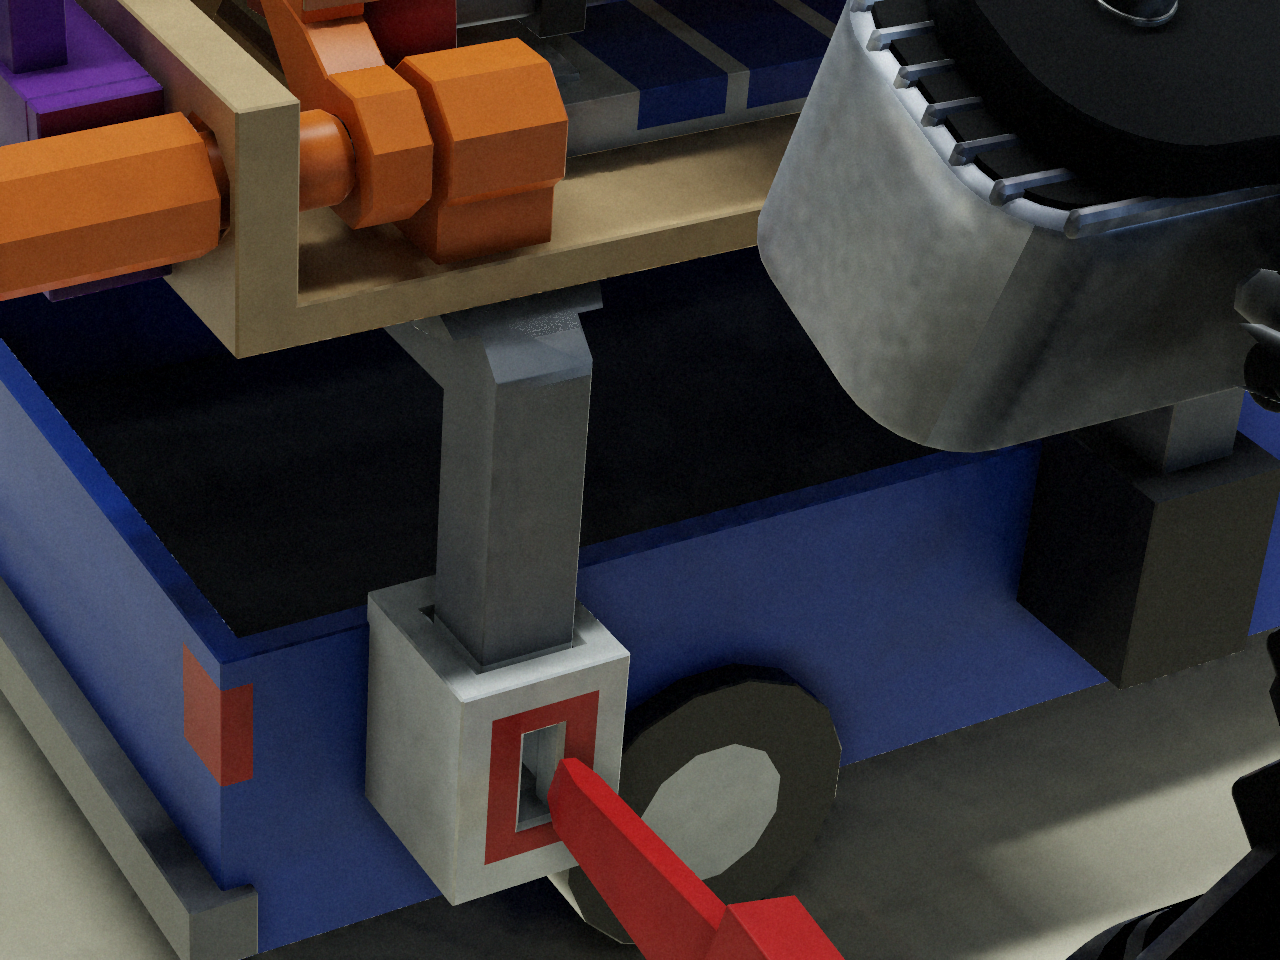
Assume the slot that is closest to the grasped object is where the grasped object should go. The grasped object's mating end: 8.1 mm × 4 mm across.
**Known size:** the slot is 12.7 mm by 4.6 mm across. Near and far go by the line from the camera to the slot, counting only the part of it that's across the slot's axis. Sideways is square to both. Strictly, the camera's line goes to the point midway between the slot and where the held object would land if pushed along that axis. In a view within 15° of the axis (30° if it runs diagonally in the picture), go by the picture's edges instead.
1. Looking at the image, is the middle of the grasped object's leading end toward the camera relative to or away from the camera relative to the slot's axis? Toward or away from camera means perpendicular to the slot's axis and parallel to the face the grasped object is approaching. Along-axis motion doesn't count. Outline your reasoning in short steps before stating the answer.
Leading end at (559, 777), slot at (540, 776)
Gap along the axis ≈ 3.8 mm
Pushed straight in, it lands at (544, 758)
Its miss has a component of 11.9 px toward the camera
Scale that way ≈ 5.8 px/mm
Offset = 11.9 / 5.8 = 2.1 mm
Answer: toward
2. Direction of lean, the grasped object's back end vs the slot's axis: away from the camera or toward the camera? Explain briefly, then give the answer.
If it were straight, the grasped object would be seen about 48° from end-on
It's seen about 51° from end-on
Its back end leans 51 - 48 = 3° away from the camera, so its leading end points toward the camera
Answer: away
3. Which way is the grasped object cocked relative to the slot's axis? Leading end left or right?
right
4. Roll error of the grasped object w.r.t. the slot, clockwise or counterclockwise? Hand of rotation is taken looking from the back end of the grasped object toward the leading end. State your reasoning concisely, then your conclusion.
Across its leading end, its midline runs from (550, 778) to (568, 776)
Matched to the slot, that would run from (550, 779) to (569, 774)
So it's rolled about 12° clockwise
Answer: clockwise
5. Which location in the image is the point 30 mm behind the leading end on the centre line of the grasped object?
(687, 953)
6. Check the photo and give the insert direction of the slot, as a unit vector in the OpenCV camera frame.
[-0.50, -0.50, 0.71]
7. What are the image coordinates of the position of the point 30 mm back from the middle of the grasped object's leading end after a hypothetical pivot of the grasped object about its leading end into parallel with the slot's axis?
(695, 936)
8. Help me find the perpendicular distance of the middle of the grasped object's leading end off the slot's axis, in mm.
2.6 mm
